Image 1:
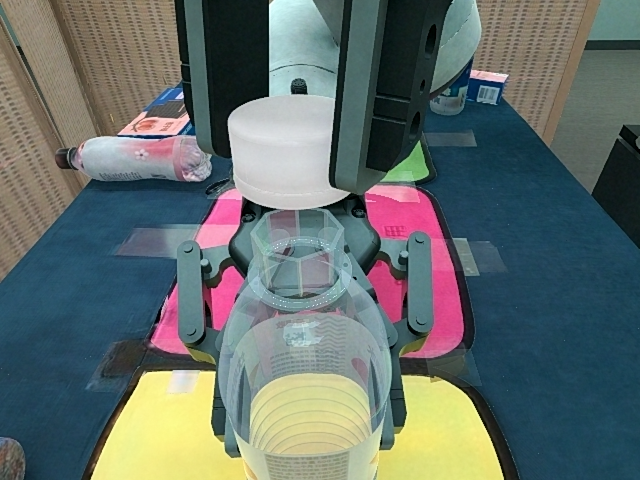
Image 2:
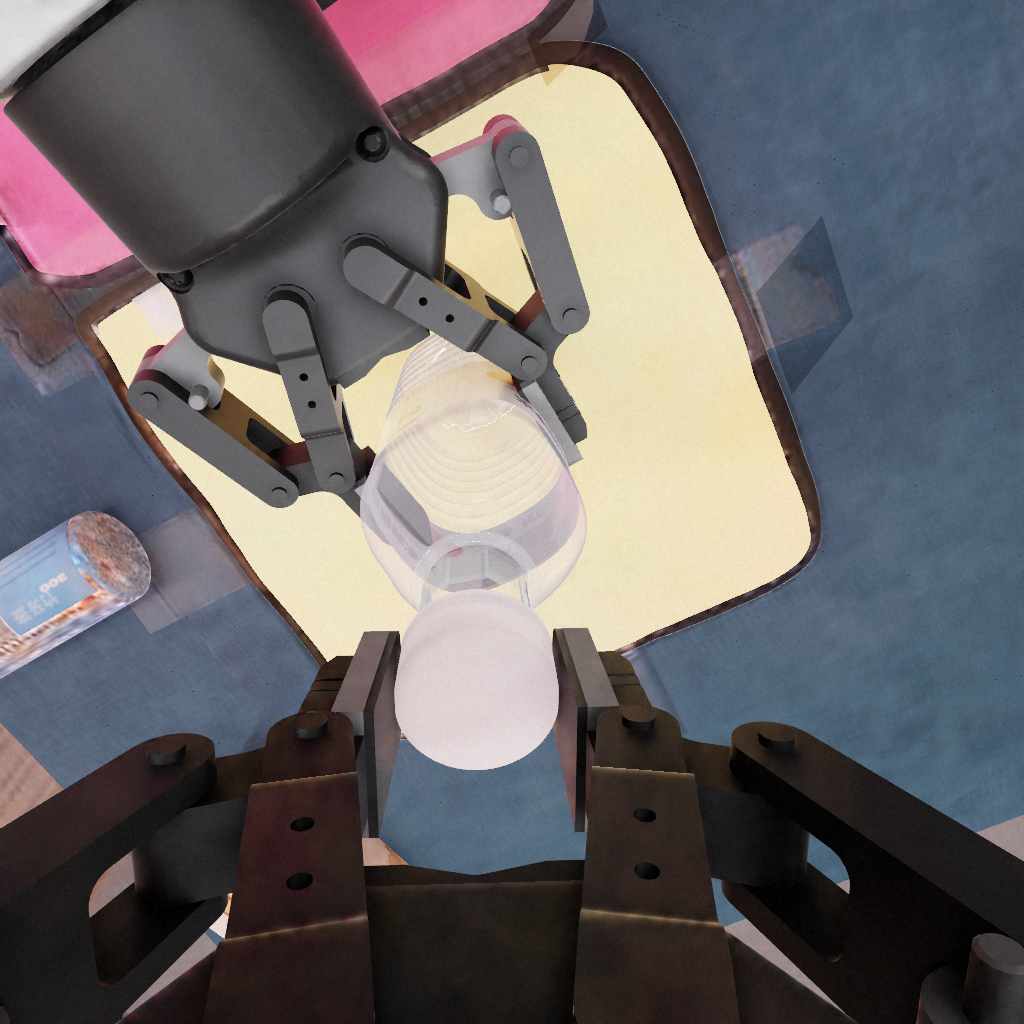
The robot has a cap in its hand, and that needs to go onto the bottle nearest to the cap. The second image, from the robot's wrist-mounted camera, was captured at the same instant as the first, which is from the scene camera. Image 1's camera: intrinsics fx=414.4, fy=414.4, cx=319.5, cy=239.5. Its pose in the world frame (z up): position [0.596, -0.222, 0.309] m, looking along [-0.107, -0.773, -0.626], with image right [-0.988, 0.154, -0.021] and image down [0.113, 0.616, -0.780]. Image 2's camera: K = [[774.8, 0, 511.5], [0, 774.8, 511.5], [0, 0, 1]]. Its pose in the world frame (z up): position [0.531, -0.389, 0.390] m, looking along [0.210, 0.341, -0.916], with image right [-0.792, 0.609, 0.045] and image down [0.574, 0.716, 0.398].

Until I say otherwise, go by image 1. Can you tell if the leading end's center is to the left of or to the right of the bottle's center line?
right
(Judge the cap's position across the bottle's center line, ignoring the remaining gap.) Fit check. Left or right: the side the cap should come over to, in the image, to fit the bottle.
Left
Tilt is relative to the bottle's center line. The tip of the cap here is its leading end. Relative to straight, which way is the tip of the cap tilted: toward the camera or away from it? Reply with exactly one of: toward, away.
toward
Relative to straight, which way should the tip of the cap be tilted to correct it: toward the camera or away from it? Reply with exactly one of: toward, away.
away
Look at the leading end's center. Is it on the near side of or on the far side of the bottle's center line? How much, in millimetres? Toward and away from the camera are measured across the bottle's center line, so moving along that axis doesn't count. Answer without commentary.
far side, 1.4 mm
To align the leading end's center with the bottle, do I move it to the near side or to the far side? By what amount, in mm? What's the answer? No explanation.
near side, 1.4 mm
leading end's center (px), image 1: [296, 177]
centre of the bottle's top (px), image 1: [297, 230]
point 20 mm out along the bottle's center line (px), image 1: [293, 167]
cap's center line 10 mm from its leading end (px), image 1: [295, 141]
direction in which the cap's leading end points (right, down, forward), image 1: [0.00, 0.80, 0.59]
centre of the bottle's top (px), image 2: [477, 622]
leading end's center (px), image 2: [476, 657]
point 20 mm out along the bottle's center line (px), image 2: [477, 673]
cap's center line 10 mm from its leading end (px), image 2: [476, 684]
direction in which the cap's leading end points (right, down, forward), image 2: [-0.04, -0.36, 0.93]
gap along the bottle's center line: 16.3 mm
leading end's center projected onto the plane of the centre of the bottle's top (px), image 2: [476, 616]
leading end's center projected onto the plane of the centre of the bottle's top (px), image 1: [299, 227]
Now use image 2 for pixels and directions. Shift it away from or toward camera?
Away
